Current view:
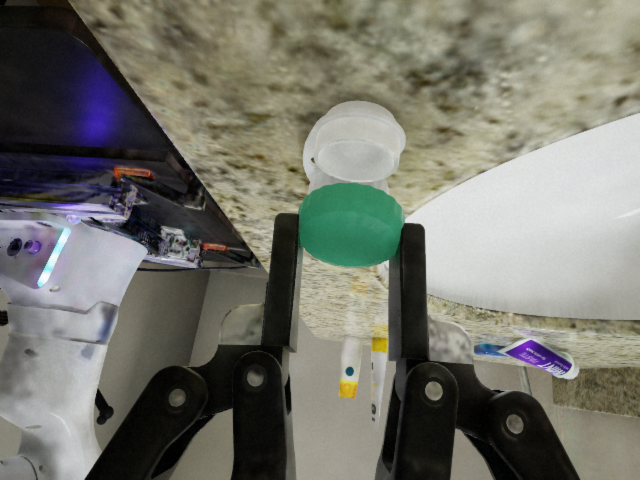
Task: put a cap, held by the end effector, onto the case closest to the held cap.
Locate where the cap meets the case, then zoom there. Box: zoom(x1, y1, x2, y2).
zoom(270, 100, 430, 260)
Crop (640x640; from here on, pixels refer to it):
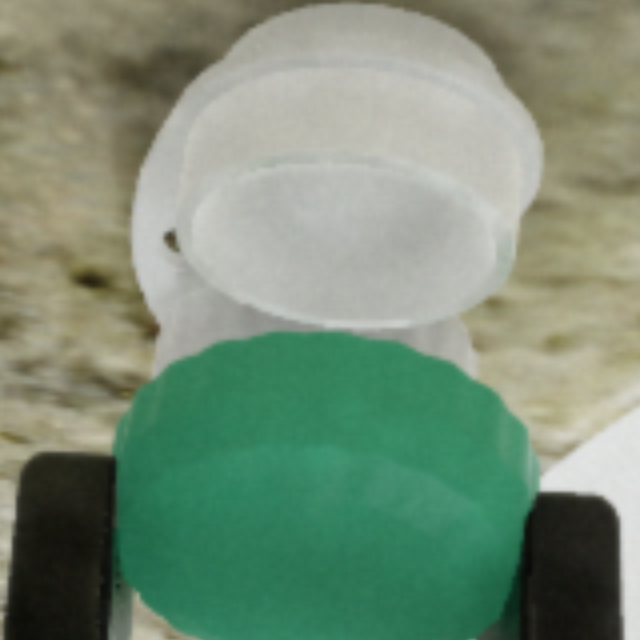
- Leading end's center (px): (323,472)
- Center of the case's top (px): (342,249)
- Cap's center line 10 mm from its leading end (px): (312,582)
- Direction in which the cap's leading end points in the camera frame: [0.13, -0.82, 0.56]
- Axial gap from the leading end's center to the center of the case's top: 19.1 mm
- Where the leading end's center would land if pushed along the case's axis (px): (350,249)
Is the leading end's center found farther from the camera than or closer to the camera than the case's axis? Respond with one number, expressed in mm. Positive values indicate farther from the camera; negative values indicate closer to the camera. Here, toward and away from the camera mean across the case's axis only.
-0.1
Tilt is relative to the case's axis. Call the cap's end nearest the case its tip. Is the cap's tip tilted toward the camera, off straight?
No.
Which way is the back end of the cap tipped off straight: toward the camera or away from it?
The back end is tipped toward the camera.
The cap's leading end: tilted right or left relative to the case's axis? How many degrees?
Left, 1 degree
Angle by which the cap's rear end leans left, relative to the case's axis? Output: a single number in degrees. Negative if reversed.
-1
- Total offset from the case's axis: 0.7 mm
